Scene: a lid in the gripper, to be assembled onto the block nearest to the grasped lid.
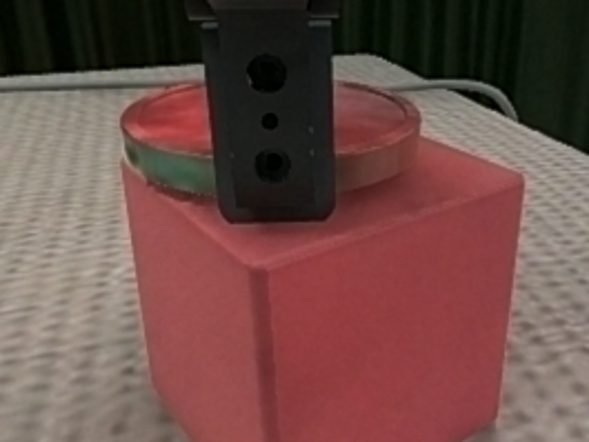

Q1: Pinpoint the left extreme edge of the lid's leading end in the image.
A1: (127, 143)
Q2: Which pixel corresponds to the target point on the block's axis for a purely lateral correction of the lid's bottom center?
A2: (315, 152)
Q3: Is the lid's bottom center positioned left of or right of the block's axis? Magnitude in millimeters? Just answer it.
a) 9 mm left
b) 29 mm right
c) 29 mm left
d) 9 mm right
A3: a
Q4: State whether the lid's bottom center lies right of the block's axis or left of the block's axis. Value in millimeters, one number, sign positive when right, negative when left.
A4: -9
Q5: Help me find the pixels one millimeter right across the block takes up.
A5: 4.2
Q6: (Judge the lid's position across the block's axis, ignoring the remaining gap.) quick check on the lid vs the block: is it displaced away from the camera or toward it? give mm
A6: away from the camera, 9 mm
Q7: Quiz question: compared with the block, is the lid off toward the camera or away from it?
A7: Away from it
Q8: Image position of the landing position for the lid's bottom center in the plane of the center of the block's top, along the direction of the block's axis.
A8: (276, 151)
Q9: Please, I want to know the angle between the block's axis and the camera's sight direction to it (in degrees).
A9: 70°
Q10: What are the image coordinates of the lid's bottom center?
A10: (275, 142)
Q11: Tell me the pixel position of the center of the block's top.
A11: (315, 161)
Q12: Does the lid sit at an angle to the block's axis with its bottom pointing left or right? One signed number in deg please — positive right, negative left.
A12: -1
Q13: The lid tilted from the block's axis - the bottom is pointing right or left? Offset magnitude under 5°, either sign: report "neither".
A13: neither
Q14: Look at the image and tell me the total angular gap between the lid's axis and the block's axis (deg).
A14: 1°
